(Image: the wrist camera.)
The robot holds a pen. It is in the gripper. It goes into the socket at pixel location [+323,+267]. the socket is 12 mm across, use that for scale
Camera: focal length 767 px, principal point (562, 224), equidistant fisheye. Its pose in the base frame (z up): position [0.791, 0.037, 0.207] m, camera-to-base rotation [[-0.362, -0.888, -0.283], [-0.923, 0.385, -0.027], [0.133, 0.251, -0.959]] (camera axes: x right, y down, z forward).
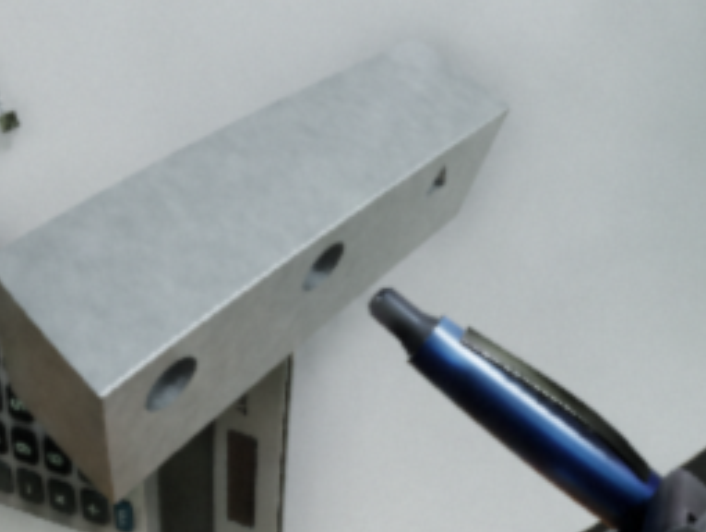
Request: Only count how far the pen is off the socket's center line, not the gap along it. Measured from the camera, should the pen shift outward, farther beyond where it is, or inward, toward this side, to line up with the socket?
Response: Outward

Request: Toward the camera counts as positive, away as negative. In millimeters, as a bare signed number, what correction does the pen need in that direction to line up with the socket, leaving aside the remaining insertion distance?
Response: -19

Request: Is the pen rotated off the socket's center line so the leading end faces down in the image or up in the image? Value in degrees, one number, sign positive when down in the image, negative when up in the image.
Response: -1

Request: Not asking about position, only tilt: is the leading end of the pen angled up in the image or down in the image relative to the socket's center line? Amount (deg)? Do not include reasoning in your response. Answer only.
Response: up, 1 degree

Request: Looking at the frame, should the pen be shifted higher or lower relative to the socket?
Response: Lower

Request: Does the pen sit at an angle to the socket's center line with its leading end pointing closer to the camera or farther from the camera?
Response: closer

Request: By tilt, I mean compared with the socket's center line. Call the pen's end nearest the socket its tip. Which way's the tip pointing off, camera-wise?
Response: Toward the camera.

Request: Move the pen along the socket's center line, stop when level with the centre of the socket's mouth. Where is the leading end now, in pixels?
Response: (303, 237)

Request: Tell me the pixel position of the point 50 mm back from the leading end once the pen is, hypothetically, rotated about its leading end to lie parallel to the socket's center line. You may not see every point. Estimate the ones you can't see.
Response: (618, 481)

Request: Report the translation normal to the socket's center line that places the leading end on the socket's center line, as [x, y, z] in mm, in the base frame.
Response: [-9.7, 3.8, -15.9]

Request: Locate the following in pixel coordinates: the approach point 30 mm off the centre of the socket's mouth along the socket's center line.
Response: (443, 364)

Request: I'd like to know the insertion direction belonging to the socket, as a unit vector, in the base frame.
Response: [0.78, 0.51, -0.36]

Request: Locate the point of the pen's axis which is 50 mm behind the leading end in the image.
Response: (601, 475)

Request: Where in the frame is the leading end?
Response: (373, 295)

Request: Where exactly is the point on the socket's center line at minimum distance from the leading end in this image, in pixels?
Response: (386, 318)

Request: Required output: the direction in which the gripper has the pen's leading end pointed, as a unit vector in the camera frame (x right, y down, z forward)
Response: [-0.76, -0.64, -0.11]

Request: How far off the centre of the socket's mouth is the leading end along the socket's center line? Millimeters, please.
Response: 16 mm

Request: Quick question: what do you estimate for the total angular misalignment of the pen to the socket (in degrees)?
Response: 13 degrees
